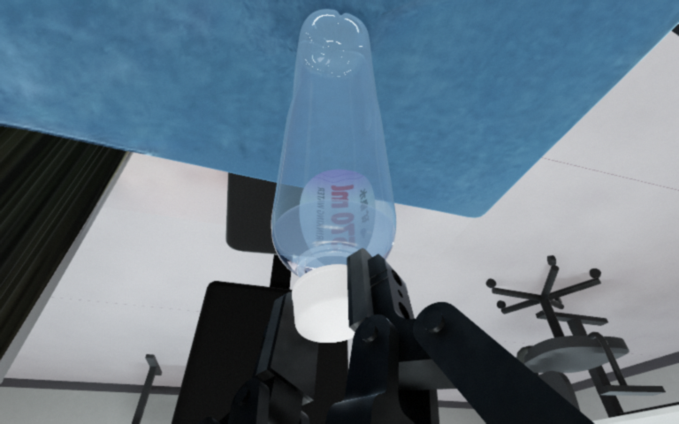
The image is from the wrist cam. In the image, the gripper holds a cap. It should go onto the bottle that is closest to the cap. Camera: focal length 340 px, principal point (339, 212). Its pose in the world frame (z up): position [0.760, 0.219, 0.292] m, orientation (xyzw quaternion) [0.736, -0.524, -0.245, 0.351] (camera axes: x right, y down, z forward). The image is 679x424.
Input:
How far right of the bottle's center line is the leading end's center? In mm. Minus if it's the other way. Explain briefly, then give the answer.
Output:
Leading end at (331, 290), bottle at (333, 272)
Gap along the axis ≈ 9.3 mm
Pushed straight on, it lands at (331, 269)
Its miss has a component of 1.9 px left
Scale that way ≈ 2.34 px/mm
Offset = 1.9 / 2.34 = 0.8 mm
Answer: -0.8

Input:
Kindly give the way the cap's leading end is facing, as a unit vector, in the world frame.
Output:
[-0.21, 0.08, -0.97]

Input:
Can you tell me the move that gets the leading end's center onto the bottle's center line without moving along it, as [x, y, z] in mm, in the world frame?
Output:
[-1.4, -1.3, 0.0]

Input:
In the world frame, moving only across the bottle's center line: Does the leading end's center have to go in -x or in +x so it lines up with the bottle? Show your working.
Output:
Move right ≈ 0.8 mm, along [0.31, -0.95, 0.00]
Move away from the camera ≈ 1.7 mm, along [-0.95, -0.31, 0.00]
x: 0.8 × 0.31 + 1.7 × -0.95 = -1.4 mm
Answer: -x

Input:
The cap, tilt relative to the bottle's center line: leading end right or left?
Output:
Left

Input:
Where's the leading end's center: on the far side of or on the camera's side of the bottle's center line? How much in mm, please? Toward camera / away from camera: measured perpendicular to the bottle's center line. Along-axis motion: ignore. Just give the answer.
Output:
1.7 mm to the camera's side

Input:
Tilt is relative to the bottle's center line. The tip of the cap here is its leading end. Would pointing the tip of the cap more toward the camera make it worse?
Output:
No
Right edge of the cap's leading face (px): (369, 285)
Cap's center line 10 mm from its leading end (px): (334, 311)
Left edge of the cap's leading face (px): (291, 294)
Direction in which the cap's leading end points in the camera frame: [-0.16, -0.65, 0.75]
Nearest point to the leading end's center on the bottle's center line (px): (333, 292)
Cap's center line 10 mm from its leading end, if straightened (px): (331, 313)
